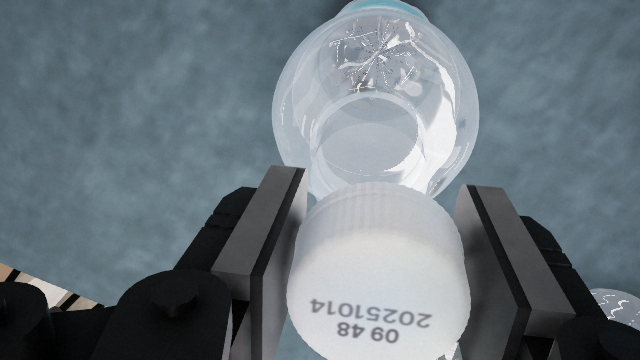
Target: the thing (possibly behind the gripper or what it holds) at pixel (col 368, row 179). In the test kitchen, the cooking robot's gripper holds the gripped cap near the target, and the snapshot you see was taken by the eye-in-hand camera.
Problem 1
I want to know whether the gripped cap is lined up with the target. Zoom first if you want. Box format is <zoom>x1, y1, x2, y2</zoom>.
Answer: <zoom>180, 40, 500, 360</zoom>
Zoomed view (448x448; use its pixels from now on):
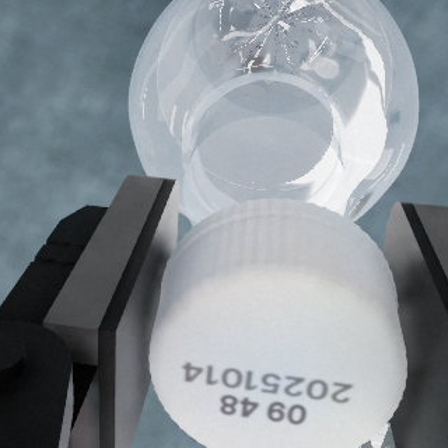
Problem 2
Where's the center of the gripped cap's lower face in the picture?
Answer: (275, 301)
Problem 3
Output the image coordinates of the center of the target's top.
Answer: (263, 195)
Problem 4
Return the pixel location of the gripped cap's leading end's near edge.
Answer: (281, 197)
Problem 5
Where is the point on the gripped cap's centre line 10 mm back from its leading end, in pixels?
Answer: (275, 350)
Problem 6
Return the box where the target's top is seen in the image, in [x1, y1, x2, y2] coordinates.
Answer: [182, 117, 347, 265]
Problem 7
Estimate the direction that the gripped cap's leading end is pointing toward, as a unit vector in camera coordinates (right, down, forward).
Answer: [0.12, -0.44, 0.89]
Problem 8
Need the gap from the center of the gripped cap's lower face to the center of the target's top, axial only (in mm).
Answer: 17.3 mm
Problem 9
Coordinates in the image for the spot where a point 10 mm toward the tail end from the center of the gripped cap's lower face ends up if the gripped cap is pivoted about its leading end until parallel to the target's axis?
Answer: (274, 348)
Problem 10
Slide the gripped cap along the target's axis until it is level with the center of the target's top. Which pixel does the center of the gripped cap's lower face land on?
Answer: (277, 238)
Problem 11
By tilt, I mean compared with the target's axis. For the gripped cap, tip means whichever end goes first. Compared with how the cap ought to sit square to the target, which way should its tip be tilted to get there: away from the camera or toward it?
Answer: Away from the camera
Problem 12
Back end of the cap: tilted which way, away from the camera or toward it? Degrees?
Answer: Away from the camera, 2°
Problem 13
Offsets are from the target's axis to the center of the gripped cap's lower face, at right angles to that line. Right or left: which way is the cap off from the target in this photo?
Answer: It's off to the right.
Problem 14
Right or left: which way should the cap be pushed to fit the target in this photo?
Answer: It should be pushed to the left.
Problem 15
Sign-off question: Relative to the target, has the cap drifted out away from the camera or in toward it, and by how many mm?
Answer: Out away from the camera, 7.4 mm
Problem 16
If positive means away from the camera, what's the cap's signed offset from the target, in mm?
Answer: +7.4 mm
